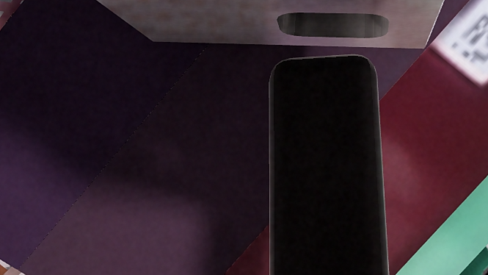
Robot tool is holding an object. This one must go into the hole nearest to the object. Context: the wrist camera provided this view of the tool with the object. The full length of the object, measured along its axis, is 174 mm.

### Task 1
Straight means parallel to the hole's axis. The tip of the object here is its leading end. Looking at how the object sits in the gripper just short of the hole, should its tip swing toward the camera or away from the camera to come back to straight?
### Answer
Its tip should swing 9° toward the camera.
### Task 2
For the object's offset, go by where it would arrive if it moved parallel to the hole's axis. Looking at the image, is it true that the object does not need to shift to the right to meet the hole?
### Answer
No
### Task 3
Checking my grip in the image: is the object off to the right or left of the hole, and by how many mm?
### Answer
Left, 1.8 mm
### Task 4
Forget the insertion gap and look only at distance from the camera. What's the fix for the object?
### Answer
Move it toward the camera.
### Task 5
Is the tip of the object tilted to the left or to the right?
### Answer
The tip is tilted to the left.
